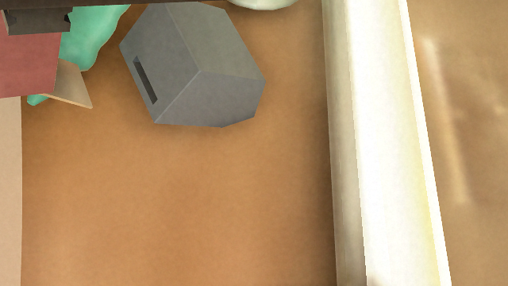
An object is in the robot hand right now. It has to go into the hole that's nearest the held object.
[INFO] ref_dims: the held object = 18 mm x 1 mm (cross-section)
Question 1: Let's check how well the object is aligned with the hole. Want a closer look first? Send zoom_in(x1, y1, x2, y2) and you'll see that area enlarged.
zoom_in(50, 10, 220, 180)
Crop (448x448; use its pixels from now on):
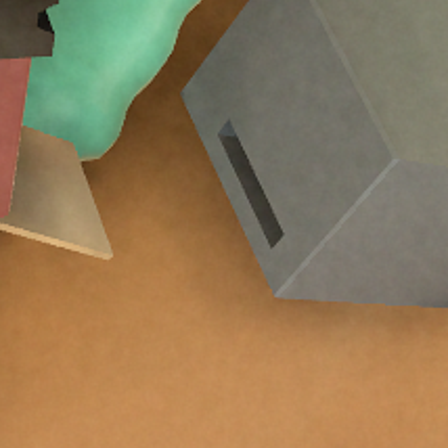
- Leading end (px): [90, 200]
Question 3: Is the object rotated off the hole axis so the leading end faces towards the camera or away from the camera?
Away
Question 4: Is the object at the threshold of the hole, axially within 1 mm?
No
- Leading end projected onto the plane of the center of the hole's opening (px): [238, 216]
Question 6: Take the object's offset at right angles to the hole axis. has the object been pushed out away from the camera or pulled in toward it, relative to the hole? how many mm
pushed out away from the camera, 1.8 mm
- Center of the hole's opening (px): [249, 183]
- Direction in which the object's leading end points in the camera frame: [0.54, 0.17, 0.82]
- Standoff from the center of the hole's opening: 22.7 mm
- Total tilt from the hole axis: 11°
